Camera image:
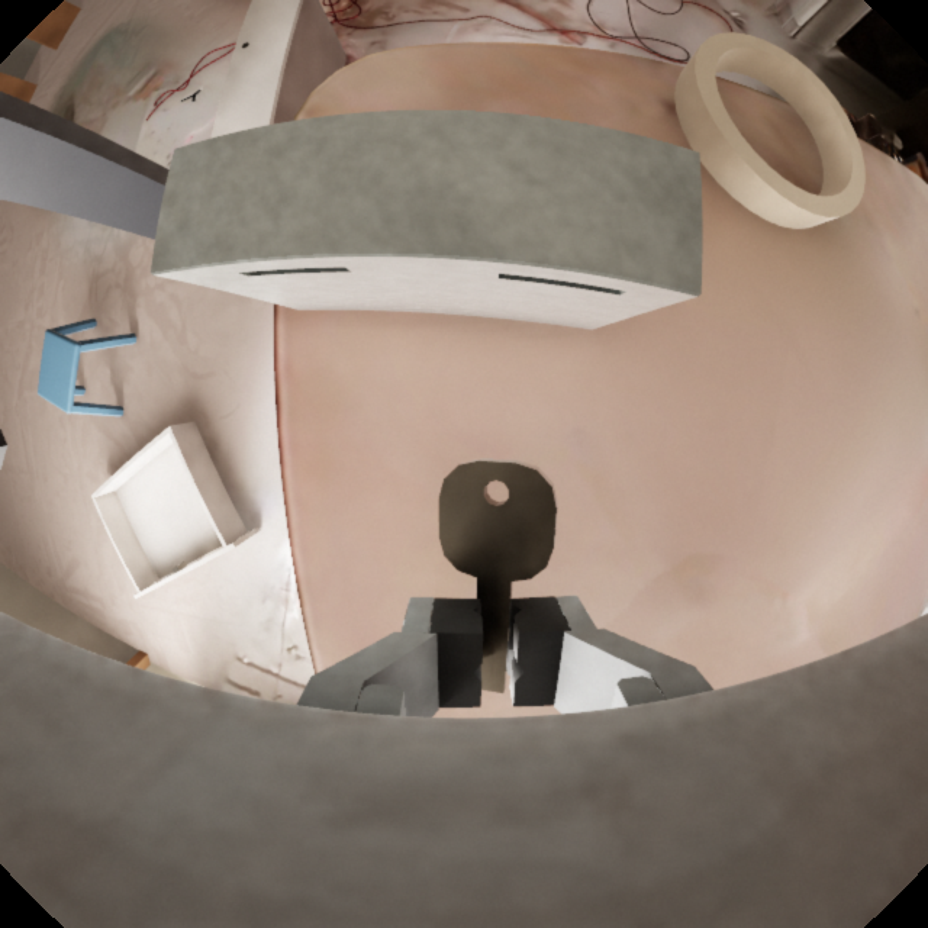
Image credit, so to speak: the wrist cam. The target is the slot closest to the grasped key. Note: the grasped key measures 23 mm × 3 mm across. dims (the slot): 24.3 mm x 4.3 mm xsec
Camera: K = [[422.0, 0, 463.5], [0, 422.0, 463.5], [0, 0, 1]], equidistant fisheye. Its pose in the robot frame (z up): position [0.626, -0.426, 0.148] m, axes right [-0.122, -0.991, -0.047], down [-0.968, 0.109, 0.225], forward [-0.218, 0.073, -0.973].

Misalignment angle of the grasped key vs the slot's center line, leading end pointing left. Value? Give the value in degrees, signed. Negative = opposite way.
5
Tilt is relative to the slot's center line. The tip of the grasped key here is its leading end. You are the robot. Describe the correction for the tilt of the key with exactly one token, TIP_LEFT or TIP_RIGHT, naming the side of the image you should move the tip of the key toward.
TIP_RIGHT
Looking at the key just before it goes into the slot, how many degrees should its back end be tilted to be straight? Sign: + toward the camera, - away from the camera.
-2°
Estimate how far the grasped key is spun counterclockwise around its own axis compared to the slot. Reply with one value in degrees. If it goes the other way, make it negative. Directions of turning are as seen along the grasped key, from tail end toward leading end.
14
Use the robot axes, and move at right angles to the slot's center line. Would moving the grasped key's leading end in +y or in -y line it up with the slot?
-y
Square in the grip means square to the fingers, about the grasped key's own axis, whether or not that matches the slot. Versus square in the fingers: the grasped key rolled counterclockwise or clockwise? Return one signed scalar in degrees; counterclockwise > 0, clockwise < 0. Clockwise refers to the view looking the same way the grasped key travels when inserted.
17
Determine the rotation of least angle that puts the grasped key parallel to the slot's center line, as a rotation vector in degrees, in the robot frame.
[-1, -3, -5]
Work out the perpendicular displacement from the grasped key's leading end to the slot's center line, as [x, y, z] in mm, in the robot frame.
[-1.9, -8.8, -1.7]
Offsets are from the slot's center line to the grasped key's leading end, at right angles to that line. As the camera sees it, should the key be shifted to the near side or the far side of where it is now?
the far side
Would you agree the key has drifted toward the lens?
Yes
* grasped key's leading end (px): (498, 460)
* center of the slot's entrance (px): (562, 283)
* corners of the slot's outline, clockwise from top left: (499, 273), (626, 291), (619, 295), (498, 278)
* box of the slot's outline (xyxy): [498, 273, 626, 295]
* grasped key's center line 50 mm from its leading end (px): (490, 675)
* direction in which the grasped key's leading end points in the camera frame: [0.01, -0.98, -0.18]
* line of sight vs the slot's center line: 78 degrees
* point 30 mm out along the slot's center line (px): (547, 438)
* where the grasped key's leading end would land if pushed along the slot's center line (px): (516, 275)
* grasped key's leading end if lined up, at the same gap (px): (544, 463)
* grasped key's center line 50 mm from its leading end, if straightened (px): (473, 668)
